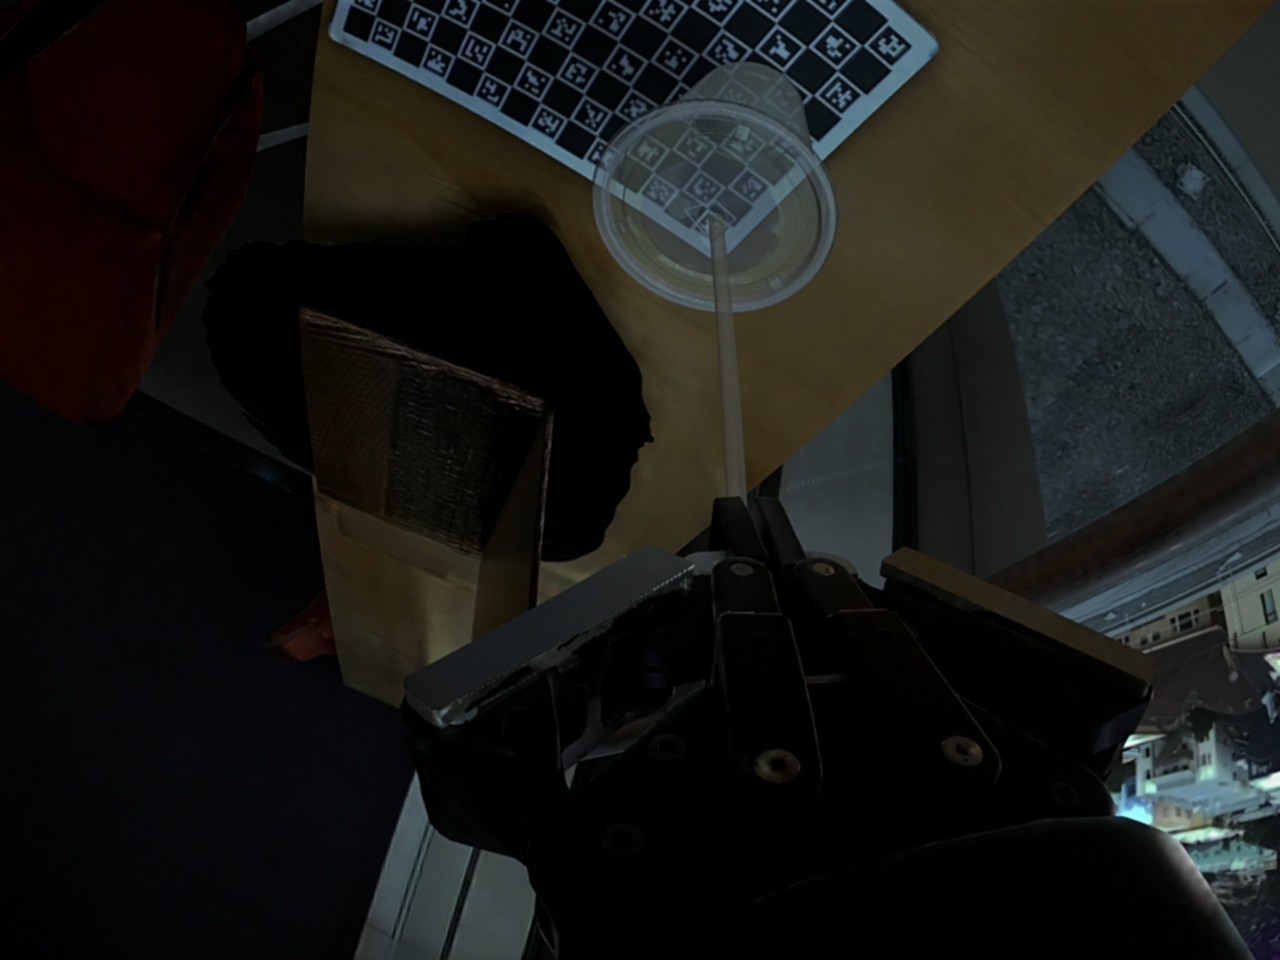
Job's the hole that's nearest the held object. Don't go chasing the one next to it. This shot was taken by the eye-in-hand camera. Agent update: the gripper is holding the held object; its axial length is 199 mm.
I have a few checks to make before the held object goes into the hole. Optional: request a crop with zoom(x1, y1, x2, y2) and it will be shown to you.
zoom(680, 190, 780, 290)
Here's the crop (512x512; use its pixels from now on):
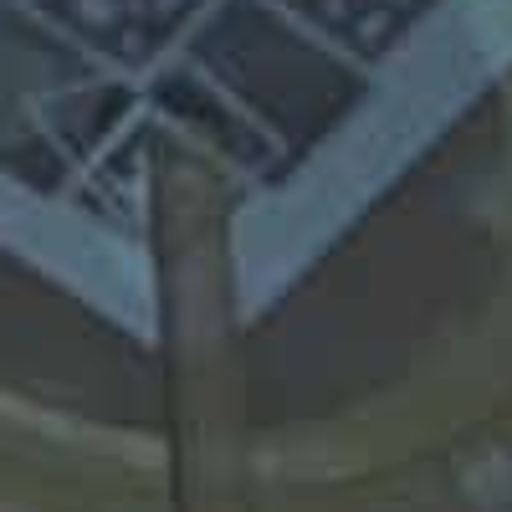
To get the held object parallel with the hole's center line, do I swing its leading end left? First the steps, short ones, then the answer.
Leading end at (182, 148)
30 mm back along its center line: (206, 406)
If it were straight, that would be at (122, 359)
The difference has a component of 94.4 px right
At about 14.08 px/mm, that's 94.4 / 14.08 = 6.7 mm
Its back end leans asin(6.7 / 30) = 13° that way, so its leading end points left
Final answer: No
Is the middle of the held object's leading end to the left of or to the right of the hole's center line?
Right
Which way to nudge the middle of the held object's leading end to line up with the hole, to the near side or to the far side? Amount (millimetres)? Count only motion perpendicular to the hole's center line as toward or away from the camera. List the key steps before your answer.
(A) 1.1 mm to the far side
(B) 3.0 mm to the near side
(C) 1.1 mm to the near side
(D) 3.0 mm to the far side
Leading end at (182, 148), hole at (143, 151)
Gap along the axis ≈ 2.8 mm
Pushed straight in, it lands at (187, 130)
Its miss has a component of 31.8 px to the near side
Scale that way ≈ 10.54 px/mm
Offset = 31.8 / 10.54 = 3.0 mm
Final answer: D
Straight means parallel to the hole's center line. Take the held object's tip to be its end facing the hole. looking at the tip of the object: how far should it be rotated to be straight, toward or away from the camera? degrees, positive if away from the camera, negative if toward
+5°
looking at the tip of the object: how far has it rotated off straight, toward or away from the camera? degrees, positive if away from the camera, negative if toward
-5°
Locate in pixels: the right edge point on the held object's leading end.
(220, 154)
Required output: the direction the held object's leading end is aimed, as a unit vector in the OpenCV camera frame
[0.02, -0.88, 0.47]
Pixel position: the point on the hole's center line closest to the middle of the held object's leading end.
(138, 168)
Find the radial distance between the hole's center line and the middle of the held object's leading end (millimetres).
4.1
